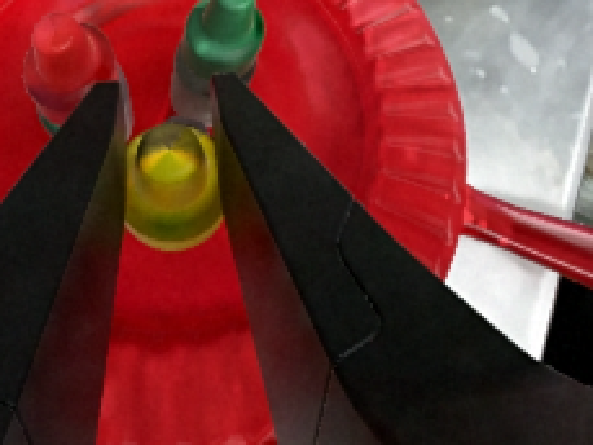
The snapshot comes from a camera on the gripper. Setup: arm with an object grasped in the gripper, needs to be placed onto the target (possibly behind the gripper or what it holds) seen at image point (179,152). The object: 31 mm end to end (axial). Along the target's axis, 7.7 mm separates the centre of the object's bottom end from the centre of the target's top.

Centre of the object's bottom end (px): (174, 194)
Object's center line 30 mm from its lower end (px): (170, 154)
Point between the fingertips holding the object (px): (160, 102)
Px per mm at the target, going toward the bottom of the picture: 4.6
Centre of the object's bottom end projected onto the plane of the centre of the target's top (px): (174, 200)

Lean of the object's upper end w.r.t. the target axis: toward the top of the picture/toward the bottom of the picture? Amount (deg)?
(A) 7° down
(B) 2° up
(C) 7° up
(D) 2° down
B

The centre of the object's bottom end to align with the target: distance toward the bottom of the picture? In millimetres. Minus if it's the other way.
-9.9

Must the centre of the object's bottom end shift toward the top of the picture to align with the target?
Yes
